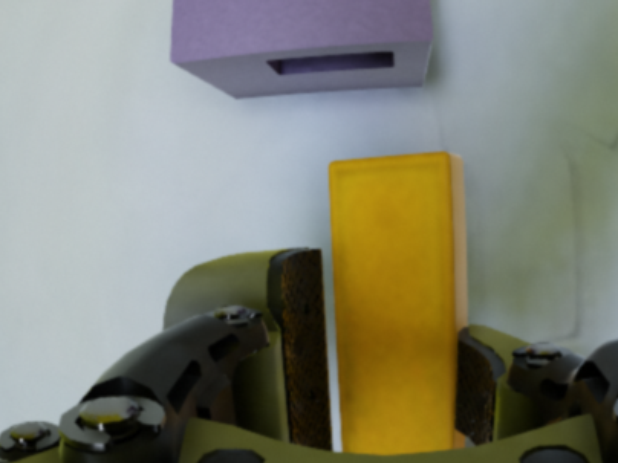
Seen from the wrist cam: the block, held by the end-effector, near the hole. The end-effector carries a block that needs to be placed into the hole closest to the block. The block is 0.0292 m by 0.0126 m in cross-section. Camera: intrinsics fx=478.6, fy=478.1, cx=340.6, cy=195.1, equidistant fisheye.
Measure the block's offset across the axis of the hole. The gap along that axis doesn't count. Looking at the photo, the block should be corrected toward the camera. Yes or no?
No
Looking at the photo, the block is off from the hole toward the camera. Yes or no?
Yes
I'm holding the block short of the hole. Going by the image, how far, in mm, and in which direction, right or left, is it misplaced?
14.1 mm, right
